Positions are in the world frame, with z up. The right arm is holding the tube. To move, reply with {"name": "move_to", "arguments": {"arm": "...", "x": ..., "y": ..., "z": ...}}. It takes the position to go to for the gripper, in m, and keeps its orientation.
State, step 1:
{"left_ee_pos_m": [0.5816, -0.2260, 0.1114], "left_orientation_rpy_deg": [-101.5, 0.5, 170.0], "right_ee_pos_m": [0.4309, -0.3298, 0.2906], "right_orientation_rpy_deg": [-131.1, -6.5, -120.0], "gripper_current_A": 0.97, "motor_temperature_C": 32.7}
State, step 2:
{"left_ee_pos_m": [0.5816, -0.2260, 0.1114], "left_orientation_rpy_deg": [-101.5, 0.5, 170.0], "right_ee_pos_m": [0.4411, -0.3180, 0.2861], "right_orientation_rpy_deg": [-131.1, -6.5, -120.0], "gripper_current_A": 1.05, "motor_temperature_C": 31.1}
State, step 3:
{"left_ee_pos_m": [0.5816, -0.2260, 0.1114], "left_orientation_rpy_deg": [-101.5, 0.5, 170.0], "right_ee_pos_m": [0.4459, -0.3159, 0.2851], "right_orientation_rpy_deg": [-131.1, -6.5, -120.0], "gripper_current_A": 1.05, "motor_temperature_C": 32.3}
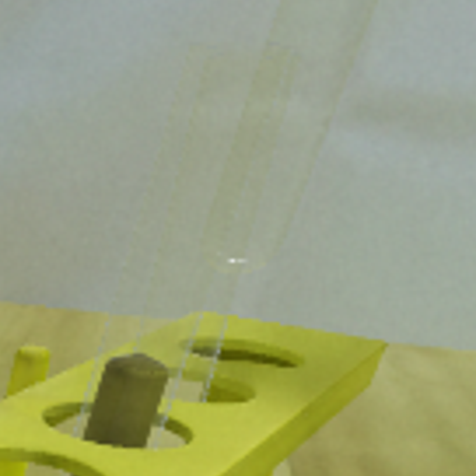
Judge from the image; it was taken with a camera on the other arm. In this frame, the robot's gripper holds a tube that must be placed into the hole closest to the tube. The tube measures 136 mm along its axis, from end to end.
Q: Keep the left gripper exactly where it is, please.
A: {"name": "move_to", "arguments": {"arm": "left", "x": 0.5816, "y": -0.2260, "z": 0.1114}}

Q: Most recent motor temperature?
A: 32.3 C
